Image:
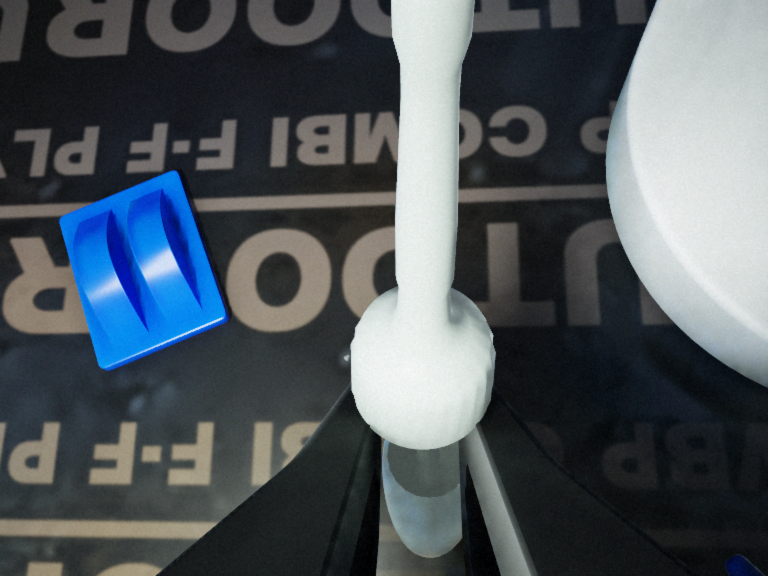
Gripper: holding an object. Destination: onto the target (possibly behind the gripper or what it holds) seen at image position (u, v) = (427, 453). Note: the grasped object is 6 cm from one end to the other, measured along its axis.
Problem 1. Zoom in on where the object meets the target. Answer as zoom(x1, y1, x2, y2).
zoom(270, 260, 540, 530)
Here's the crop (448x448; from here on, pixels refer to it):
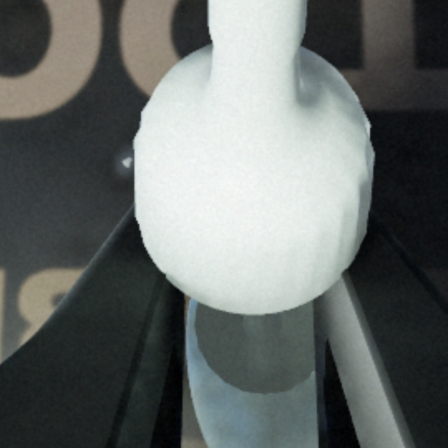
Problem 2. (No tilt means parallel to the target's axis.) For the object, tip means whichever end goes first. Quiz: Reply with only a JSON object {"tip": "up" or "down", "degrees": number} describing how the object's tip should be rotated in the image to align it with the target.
{"tip": "up", "degrees": 16}
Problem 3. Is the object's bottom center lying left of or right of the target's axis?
right
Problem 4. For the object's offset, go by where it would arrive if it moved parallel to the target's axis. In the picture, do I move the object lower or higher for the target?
Move it lower in the picture.
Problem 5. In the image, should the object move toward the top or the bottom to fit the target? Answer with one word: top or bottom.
bottom
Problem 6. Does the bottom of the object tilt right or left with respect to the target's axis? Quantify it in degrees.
4 degrees left
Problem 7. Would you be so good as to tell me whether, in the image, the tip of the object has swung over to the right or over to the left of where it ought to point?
It has swung 4° over to the left.
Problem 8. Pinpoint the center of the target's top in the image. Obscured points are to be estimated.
[261, 321]
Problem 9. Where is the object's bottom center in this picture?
[251, 204]
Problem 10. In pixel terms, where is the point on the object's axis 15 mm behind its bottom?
[254, 112]
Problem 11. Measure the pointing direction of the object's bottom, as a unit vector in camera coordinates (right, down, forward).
[0.03, 0.53, 0.85]
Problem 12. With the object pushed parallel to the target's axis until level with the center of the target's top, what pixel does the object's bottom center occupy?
[267, 245]
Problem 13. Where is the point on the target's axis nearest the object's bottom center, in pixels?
[244, 301]
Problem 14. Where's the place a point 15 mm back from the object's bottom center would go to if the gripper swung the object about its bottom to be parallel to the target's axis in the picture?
[238, 170]
